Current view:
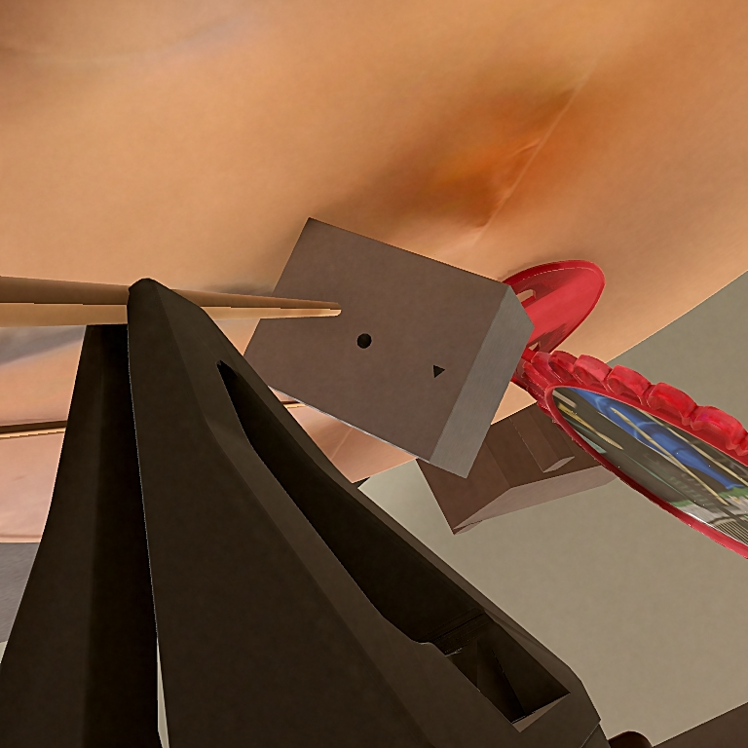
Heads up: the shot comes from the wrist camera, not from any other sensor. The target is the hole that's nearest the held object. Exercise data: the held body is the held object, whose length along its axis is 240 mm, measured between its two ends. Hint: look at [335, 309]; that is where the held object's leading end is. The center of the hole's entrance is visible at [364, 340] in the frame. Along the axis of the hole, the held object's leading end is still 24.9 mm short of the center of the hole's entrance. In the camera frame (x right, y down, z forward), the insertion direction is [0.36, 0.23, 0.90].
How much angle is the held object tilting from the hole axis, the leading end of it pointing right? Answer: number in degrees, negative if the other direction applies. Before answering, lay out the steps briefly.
Leading end at [335, 309]
50 mm back along its center line: [285, 307]
If it were straight, that would be at [249, 244]
The difference has a component of 31.8 px right
At about 3.81 px/mm, that's 31.8 / 3.81 = 8.3 mm
Its tail end leans asin(8.3 / 50) = 10° that way, so its leading end points left
=> -10

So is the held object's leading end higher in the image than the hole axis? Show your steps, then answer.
Leading end at [335, 309], hole at [364, 340]
Gap along the axis ≈ 24.9 mm
Pushed straight in, it lands at [366, 332]
Its miss has a component of 8.3 px up in the image
Scale that way ≈ 2.94 px/mm
Offset = 8.3 / 2.94 = 2.8 mm
=> Yes

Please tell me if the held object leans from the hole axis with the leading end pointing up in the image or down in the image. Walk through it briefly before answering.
Leading end at [335, 309]
50 mm back along its center line: [285, 307]
If it were straight, that would be at [249, 244]
The difference has a component of 63.3 px down in the image
At about 4.01 px/mm, that's 63.3 / 4.01 = 15.8 mm
Its tail end leans asin(15.8 / 50) = 18° that way, so its leading end points up in the image
=> Up
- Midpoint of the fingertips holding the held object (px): [146, 308]
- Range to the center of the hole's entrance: 24.8 cm
